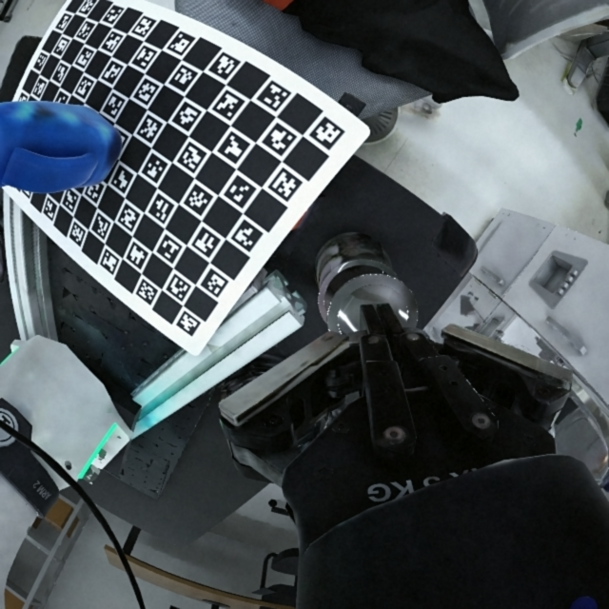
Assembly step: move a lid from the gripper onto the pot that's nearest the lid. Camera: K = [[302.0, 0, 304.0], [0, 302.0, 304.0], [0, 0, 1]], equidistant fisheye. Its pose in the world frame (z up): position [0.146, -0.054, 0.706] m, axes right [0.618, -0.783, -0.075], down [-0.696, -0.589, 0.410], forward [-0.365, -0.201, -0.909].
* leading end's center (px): (373, 317)
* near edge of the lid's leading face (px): (361, 274)
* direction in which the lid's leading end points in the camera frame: [0.08, -0.34, 0.94]
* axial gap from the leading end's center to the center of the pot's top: 1.32 cm
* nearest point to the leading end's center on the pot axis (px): (363, 310)

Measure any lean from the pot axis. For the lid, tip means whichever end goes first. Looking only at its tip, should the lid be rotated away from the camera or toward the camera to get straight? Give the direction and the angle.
Toward the camera, 4.4°

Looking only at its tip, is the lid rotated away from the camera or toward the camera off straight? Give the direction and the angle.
Away from the camera, 4.4°

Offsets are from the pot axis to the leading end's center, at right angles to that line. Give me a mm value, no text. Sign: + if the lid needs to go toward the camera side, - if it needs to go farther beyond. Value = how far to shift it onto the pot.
6.4

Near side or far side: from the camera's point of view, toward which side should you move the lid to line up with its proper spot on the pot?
Near side

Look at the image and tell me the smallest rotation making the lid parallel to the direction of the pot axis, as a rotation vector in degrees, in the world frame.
[3, -3, 0]

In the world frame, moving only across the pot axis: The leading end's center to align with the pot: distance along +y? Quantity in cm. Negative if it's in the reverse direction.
0.76

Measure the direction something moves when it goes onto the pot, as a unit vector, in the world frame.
[0.00, 0.00, -1.00]

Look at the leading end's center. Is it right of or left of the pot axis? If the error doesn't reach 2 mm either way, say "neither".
right
